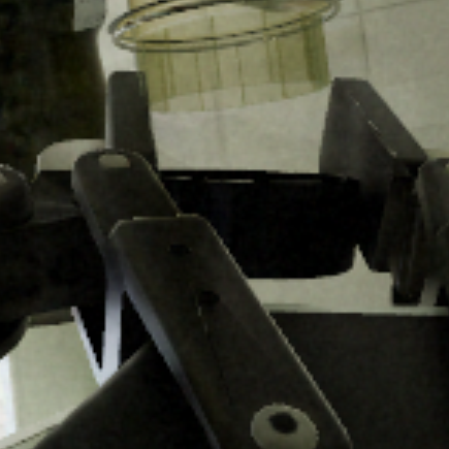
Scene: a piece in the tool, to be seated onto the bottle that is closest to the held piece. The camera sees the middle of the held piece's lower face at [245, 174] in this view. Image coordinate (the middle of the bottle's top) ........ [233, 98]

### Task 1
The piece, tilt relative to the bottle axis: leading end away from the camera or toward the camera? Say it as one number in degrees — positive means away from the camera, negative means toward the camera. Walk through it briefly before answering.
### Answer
If it were straight, the piece would be seen about 89° from end-on
It's seen about 93° from end-on
Its back end leans 93 - 89 = 4° away from the camera, so its leading end points toward the camera
Answer: -4

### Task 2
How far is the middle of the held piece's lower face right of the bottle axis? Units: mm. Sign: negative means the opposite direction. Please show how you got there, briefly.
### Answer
Leading end at [245, 174], bottle at [233, 98]
Gap along the axis ≈ 14.2 mm
Pushed straight on, it lands at [235, 98]
Its miss has a component of 1.8 px right
Scale that way ≈ 5.47 px/mm
Offset = 1.8 / 5.47 = 0.3 mm
Answer: 0.3

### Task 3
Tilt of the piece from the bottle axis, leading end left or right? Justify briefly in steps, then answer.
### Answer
Leading end at [245, 174]
10 mm back along its center line: [243, 228]
If it were straight, that would be at [252, 228]
The difference has a component of 8.9 px left
At about 5.52 px/mm, that's 8.9 / 5.52 = 1.6 mm
Its back end leans asin(1.6 / 10) = 9° that way, so its leading end points right
Answer: right

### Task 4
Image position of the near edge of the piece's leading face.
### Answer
[244, 181]

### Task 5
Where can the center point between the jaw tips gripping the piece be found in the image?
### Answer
[230, 115]

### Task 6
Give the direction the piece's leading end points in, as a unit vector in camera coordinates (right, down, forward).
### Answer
[0.03, -1.00, -0.02]
